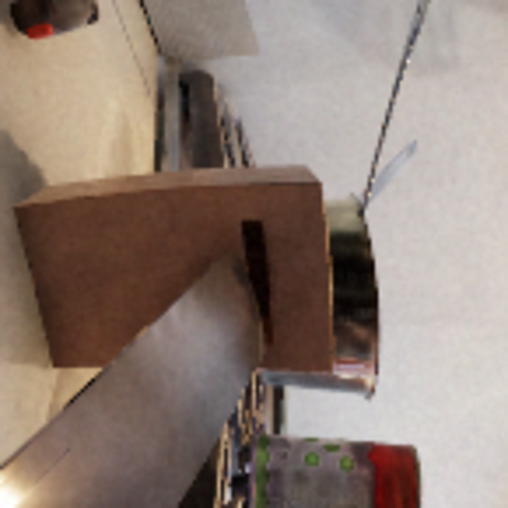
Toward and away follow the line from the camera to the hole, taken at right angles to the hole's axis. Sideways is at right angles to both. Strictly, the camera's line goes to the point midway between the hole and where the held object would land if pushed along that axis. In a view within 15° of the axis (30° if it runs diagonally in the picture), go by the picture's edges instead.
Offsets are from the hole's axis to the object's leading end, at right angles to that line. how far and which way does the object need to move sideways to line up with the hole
1.5 mm right

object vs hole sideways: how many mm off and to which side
1.5 mm, left

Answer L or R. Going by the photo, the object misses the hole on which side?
L

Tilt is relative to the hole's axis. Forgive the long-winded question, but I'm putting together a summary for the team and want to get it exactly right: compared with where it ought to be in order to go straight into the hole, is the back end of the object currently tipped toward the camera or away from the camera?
Away

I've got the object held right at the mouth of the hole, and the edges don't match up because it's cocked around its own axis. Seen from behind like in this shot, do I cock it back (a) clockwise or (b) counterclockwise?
a

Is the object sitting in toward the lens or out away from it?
out

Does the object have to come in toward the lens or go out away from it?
in

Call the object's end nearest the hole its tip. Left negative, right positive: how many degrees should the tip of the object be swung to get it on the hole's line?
-11.3°
